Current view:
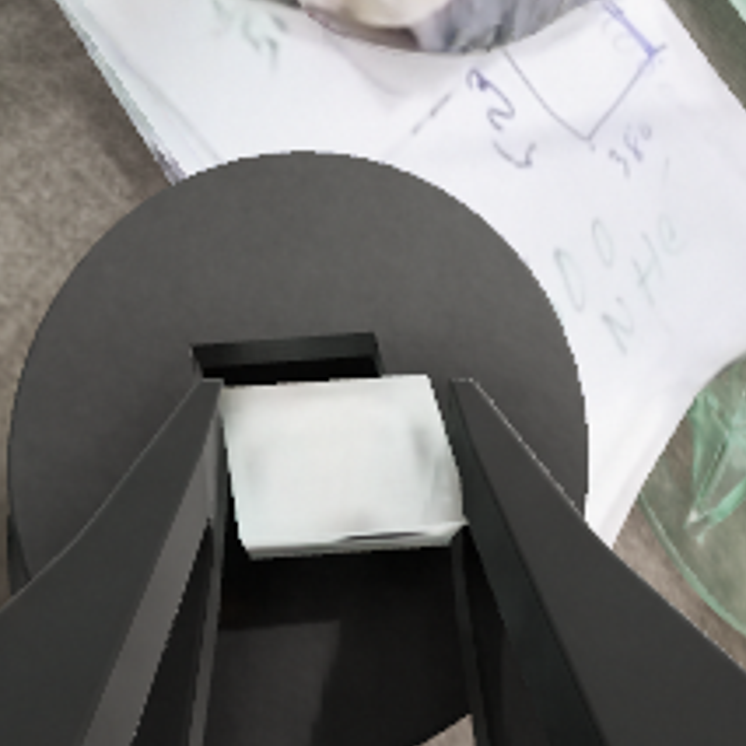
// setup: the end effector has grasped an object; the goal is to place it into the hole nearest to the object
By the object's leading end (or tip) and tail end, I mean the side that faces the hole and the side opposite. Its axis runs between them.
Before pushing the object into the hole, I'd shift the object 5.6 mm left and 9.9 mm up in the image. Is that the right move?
Yes. It's already straight, so go ahead.
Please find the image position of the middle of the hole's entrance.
(296, 402)
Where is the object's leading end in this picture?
(338, 482)
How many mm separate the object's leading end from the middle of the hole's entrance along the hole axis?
Unclear when looking along the axis: about 0 to 11 mm. A look from the side would help.
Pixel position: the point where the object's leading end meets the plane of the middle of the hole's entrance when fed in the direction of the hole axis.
(339, 483)
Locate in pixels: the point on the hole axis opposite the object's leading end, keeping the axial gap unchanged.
(295, 400)
